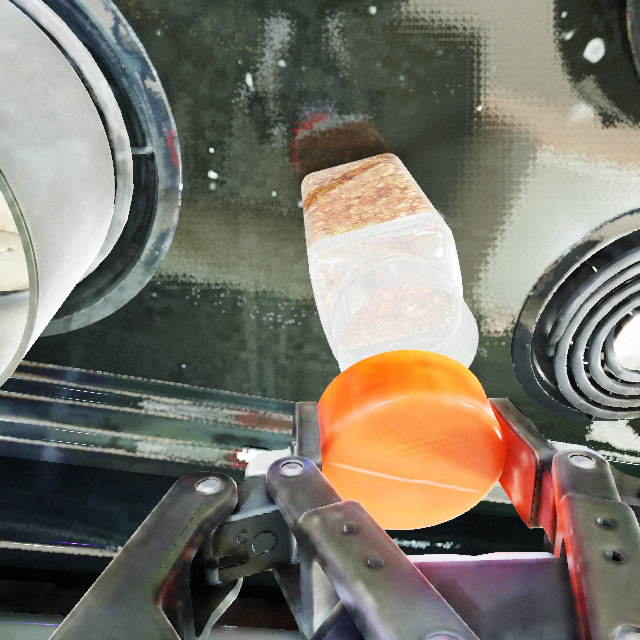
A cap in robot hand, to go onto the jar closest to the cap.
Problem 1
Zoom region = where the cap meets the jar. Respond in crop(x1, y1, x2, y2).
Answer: crop(250, 270, 530, 550)
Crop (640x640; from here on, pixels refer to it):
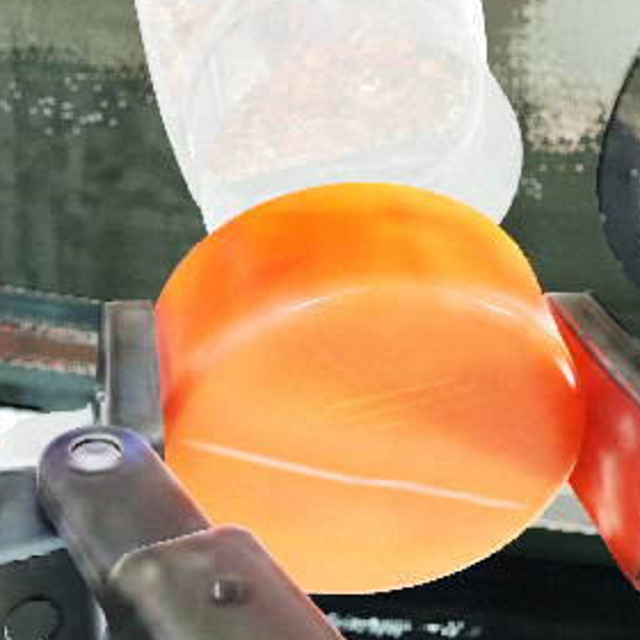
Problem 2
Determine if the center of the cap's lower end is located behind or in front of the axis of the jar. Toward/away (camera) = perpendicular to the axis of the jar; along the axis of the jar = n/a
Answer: behind
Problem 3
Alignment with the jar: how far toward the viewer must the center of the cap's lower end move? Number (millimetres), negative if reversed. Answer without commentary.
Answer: 7.5
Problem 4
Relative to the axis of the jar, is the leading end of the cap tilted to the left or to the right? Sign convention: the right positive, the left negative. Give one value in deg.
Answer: 1
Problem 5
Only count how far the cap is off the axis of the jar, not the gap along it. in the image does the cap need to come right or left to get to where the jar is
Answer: right
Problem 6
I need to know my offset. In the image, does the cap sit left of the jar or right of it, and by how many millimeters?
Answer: Left of it, 9.8 mm
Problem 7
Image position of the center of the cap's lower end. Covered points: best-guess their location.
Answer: [341, 340]
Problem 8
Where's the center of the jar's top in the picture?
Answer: [361, 182]
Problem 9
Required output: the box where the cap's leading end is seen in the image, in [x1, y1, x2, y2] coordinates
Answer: [147, 179, 538, 476]
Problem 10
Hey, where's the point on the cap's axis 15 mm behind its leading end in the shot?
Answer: [361, 418]
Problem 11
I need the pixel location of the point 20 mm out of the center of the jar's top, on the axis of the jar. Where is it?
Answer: [391, 265]
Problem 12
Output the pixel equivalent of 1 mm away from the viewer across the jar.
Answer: 5.1
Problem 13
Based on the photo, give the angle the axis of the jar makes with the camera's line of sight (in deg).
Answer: 38
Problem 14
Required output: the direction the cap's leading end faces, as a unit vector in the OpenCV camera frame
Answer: [-0.04, -0.52, 0.85]
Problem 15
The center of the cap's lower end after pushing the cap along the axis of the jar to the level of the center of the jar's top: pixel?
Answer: [312, 237]
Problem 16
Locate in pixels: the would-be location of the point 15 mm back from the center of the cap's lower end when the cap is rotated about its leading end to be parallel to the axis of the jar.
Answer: [364, 419]
